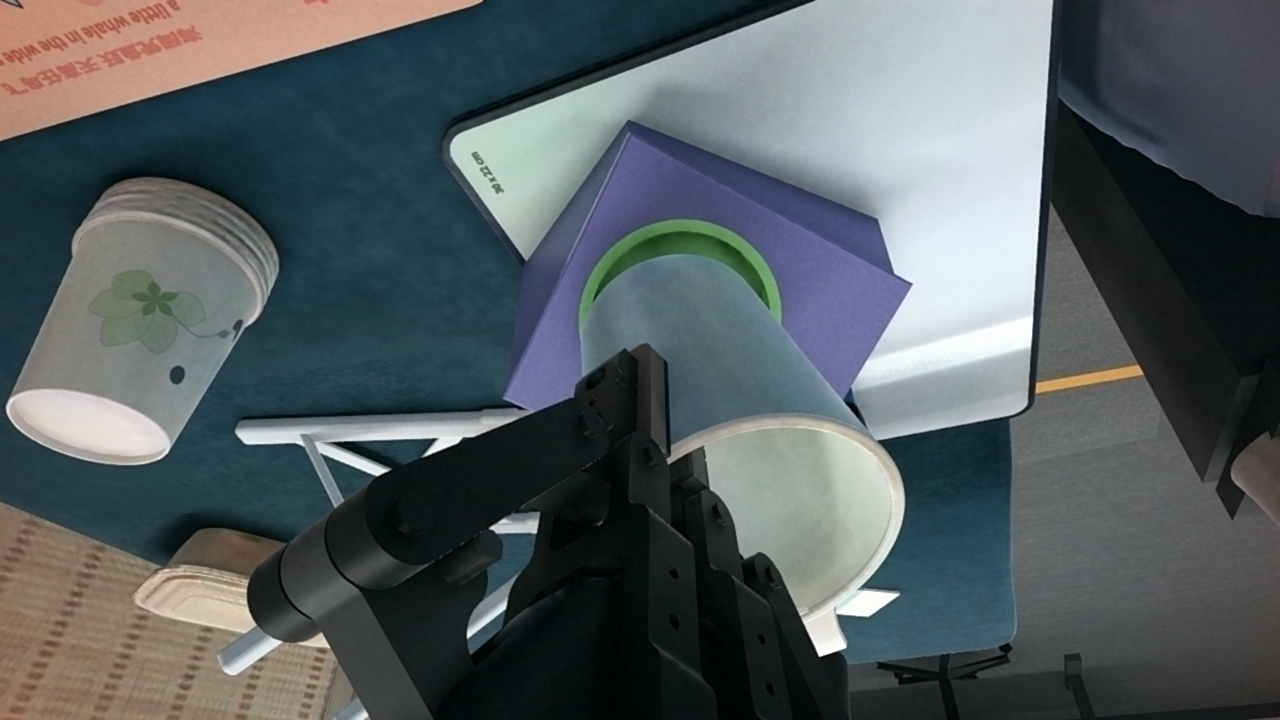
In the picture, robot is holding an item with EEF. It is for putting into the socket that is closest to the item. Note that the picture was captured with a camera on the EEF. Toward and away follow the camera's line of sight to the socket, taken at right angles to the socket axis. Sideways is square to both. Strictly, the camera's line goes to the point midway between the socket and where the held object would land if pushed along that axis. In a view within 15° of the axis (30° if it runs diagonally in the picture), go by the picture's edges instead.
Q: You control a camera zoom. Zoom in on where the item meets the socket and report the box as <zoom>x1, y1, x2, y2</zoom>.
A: <zoom>450, 50, 1030, 630</zoom>
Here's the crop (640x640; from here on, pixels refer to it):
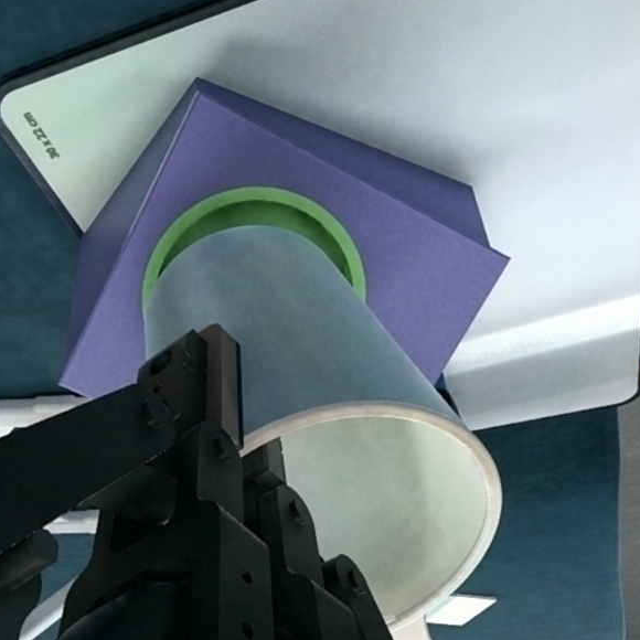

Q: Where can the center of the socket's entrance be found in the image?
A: [254, 300]

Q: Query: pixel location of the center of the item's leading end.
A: [244, 314]

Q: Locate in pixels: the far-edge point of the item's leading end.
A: [279, 383]

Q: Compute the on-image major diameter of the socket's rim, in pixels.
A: 200 px

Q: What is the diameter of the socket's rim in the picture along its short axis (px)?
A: 192 px

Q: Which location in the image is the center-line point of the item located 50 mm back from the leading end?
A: [280, 408]

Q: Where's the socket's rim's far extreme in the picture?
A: [295, 384]

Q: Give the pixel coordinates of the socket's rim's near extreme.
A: [210, 211]

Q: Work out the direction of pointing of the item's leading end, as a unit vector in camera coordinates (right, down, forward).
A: [-0.16, -0.54, 0.82]

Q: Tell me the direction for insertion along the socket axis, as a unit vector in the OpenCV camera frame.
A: [-0.07, -0.28, 0.96]

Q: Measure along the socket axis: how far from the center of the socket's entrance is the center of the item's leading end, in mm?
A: 10.2 mm

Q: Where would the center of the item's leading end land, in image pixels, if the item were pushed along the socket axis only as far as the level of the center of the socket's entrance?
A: [240, 307]

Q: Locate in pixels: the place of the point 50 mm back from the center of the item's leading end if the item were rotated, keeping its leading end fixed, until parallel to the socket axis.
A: [265, 362]

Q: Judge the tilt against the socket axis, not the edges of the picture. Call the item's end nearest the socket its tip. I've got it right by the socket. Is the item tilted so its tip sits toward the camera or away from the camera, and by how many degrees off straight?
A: Tip toward the camera, 17°

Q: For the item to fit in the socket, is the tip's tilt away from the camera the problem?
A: No

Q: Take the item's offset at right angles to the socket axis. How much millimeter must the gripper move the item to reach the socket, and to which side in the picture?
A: 5.2 mm to the right

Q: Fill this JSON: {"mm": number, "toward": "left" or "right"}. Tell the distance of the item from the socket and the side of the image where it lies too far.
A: {"mm": 5.2, "toward": "left"}
